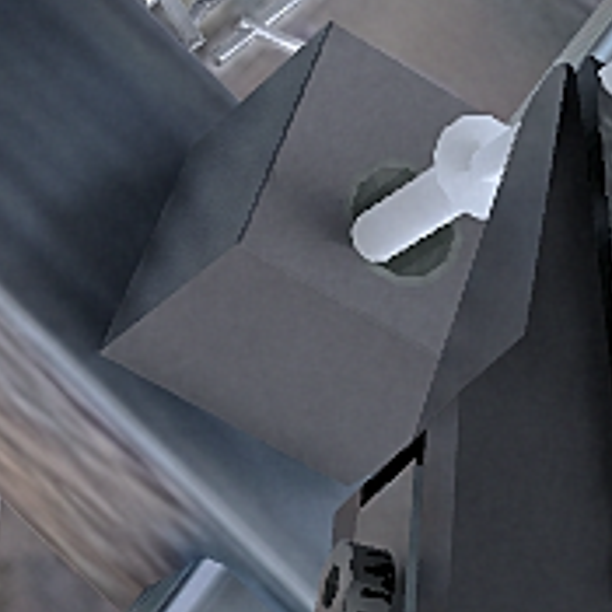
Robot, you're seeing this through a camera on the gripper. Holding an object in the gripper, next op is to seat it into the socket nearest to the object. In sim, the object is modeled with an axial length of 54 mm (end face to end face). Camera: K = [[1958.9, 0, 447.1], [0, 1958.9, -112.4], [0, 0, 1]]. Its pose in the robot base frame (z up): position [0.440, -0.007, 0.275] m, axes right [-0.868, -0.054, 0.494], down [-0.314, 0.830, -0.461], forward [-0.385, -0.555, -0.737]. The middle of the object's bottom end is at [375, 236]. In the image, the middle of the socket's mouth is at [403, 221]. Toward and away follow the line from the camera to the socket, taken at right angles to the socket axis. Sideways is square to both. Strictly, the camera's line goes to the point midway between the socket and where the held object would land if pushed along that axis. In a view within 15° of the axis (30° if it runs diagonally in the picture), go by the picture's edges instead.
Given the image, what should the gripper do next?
Tilt the object's back end 8.5 degrees to the far side, pivoting on its leading end. Shift the object 4.6 mm to the far side. Then push it straight in.
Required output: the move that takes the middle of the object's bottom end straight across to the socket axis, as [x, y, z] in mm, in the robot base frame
[-3.6, -3.0, 0.0]
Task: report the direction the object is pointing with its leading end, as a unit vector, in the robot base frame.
[-0.09, -0.12, -0.99]
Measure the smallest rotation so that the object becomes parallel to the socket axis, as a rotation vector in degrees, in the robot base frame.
[7, -5, 0]
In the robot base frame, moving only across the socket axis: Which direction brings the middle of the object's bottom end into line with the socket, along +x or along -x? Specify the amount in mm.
-x, 3.6 mm
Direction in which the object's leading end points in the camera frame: [-0.40, 0.39, 0.83]
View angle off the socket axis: 35.5 degrees
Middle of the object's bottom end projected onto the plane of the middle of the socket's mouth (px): [367, 241]
